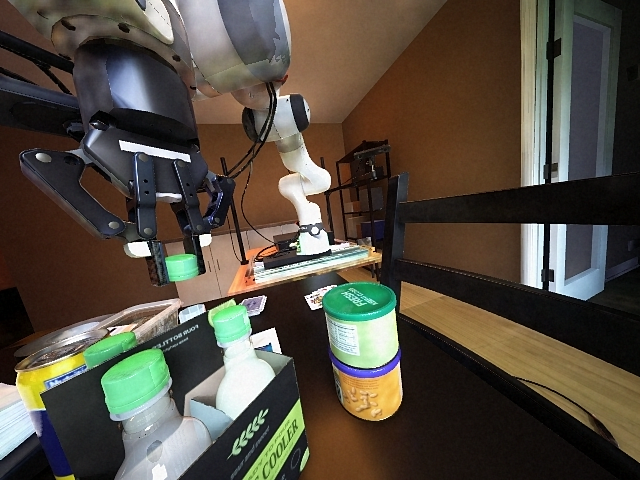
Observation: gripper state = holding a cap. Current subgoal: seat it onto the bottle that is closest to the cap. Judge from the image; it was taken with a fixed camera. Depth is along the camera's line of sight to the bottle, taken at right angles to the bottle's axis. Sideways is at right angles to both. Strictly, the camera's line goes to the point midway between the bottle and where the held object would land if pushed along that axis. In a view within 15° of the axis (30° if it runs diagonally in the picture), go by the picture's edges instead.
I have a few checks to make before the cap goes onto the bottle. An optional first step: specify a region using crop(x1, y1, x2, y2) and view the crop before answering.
crop(160, 240, 260, 340)
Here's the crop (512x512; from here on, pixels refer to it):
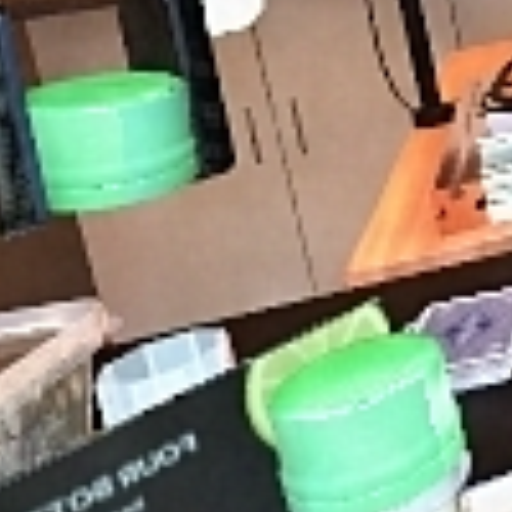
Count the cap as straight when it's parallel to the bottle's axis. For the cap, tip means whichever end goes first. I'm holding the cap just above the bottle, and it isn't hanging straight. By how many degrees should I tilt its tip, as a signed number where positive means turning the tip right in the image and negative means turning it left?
6°
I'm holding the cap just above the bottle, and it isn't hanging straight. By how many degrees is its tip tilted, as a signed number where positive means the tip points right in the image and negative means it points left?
-6°
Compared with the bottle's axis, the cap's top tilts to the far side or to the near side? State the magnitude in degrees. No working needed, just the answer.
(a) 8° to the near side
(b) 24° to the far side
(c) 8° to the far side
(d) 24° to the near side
a
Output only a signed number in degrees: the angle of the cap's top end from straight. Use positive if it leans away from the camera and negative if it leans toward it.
-8
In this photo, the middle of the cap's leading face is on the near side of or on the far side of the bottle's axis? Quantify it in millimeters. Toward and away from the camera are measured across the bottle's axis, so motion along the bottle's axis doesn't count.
Unclear from this view: somewhere between 5 mm to the near side and 7 mm to the far side. A closer look or another angle would help.
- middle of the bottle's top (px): (163, 356)
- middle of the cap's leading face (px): (112, 183)
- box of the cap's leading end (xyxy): [18, 159, 198, 212]
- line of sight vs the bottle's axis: 72°
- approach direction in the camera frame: [0.15, 0.98, 0.14]
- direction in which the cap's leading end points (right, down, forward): [-0.02, 0.98, 0.18]
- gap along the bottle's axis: 33 mm
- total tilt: 10°
